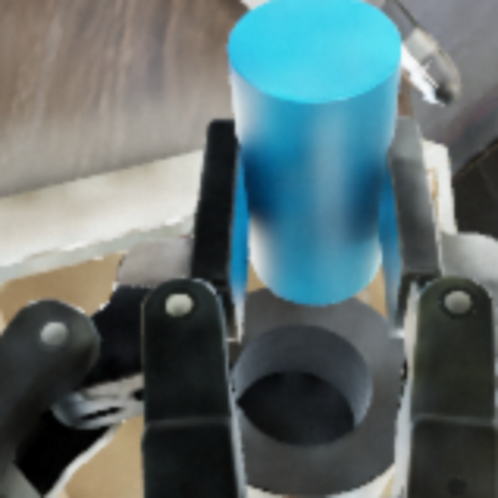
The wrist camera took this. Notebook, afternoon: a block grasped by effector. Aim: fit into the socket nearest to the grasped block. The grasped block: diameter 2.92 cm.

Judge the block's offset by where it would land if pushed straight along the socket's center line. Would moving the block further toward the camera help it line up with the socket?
Yes
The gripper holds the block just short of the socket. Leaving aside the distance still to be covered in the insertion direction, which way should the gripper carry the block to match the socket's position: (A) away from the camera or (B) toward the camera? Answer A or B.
B
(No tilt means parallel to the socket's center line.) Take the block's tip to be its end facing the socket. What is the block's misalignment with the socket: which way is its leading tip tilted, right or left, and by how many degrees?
Right, 6.4 degrees
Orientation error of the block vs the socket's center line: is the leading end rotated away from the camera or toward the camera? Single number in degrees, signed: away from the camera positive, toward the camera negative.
2.0
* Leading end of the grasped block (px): [316, 251]
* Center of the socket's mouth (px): [303, 382]
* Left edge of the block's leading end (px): [252, 242]
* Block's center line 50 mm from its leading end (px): [315, 83]
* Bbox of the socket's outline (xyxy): [233, 324, 371, 445]
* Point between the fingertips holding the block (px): [315, 150]
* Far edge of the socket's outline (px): [314, 325]
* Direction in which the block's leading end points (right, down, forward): [0.00, 0.72, 0.69]
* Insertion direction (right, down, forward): [-0.12, 0.73, 0.68]
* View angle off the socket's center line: 27.0°
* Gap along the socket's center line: 29.5 mm
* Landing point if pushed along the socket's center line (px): [303, 319]
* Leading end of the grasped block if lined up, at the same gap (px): [316, 320]
